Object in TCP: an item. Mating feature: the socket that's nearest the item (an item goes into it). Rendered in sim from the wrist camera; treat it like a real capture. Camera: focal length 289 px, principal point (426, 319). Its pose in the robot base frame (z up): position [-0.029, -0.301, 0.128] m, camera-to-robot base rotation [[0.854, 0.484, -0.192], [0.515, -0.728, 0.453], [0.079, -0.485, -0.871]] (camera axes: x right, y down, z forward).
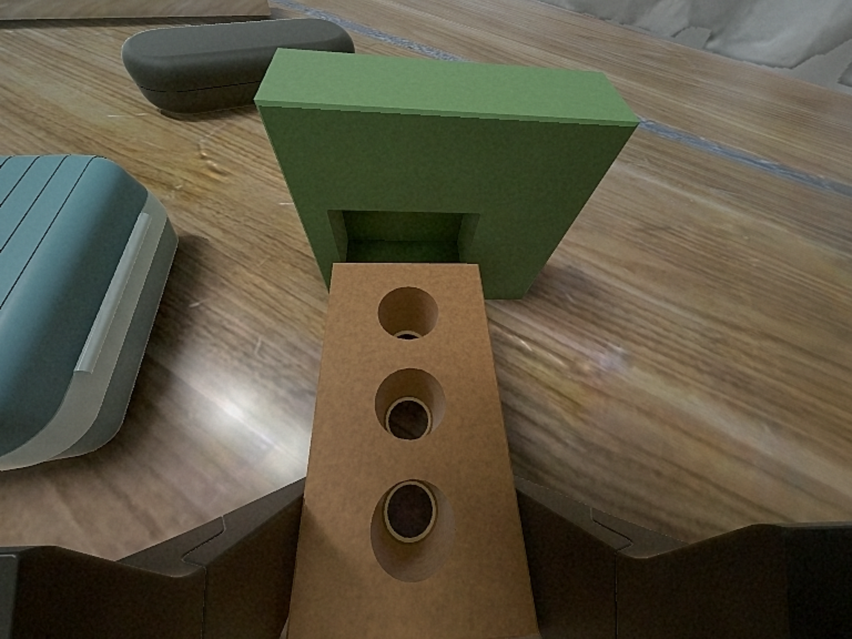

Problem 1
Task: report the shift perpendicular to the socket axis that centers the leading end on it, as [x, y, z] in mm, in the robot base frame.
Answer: [-0.6, -0.4, 8.8]
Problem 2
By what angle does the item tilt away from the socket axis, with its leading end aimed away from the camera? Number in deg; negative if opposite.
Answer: -1
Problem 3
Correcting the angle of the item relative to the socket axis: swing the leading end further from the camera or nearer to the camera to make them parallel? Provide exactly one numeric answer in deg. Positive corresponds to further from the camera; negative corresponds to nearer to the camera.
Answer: 1
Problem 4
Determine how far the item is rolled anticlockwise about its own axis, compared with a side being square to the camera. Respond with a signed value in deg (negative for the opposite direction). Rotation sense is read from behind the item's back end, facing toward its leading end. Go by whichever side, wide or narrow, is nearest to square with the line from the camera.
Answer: -1
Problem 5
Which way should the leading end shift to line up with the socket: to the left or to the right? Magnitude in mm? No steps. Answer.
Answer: 0 mm
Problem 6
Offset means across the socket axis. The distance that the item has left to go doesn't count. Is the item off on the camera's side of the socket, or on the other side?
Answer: the other side
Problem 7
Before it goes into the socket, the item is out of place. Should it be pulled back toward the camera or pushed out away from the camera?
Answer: Pulled back
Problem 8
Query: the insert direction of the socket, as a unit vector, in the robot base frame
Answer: [-0.56, 0.83, 0.00]
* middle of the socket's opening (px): (404, 248)
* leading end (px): (406, 289)
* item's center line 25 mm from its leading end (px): (407, 345)
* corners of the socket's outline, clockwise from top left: (326, 209), (480, 213), (462, 276), (344, 275)
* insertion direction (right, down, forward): [-0.05, -0.87, 0.48]
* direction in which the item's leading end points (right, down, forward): [-0.05, -0.89, 0.46]
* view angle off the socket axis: 47°
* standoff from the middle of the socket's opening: 14 mm
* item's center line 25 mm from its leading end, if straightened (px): (408, 345)
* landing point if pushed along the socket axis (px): (406, 262)
